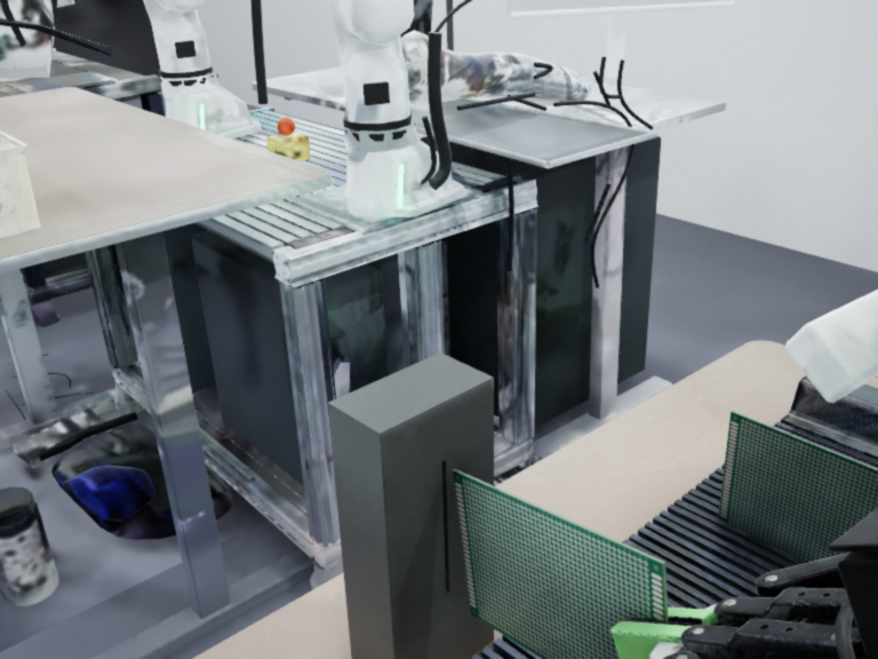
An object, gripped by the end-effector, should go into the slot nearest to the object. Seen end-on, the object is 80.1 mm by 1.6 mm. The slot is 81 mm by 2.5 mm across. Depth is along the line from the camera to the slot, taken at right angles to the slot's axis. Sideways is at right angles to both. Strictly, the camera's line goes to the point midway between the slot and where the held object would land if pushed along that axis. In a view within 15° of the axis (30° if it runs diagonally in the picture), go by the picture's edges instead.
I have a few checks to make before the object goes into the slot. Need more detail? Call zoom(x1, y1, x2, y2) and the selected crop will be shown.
zoom(350, 299, 710, 659)
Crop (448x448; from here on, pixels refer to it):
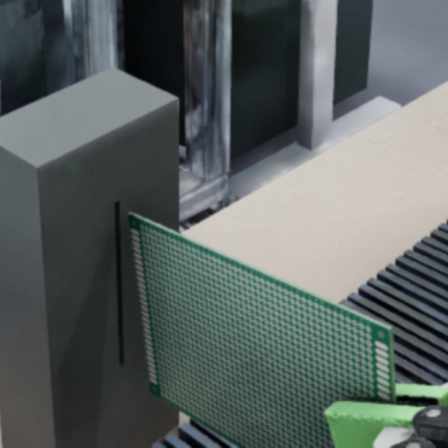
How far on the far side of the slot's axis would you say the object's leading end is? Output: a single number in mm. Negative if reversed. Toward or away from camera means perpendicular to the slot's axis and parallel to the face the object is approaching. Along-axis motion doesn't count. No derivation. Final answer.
1.7
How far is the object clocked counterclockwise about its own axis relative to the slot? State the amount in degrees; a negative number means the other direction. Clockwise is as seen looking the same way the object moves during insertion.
-1
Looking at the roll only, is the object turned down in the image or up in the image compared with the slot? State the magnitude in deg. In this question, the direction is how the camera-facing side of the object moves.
1 deg up
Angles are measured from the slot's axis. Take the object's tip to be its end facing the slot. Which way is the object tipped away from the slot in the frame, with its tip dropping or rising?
dropping
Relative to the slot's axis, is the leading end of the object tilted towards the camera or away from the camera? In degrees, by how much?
8 deg away
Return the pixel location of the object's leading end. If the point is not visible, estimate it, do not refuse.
(140, 304)
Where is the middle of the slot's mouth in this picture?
(119, 287)
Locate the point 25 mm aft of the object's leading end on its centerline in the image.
(184, 327)
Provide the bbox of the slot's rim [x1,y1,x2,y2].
[114, 200, 124, 368]
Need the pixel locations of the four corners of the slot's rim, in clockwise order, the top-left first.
(114, 202), (119, 200), (124, 365), (119, 368)
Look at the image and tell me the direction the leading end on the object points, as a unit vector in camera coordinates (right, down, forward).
[-0.63, -0.17, 0.76]
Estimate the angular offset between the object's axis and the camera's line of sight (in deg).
47
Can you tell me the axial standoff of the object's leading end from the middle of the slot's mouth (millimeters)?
11.4
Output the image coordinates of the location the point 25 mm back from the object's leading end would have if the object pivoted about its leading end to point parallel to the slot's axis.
(186, 335)
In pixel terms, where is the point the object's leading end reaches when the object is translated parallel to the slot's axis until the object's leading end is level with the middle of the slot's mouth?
(120, 291)
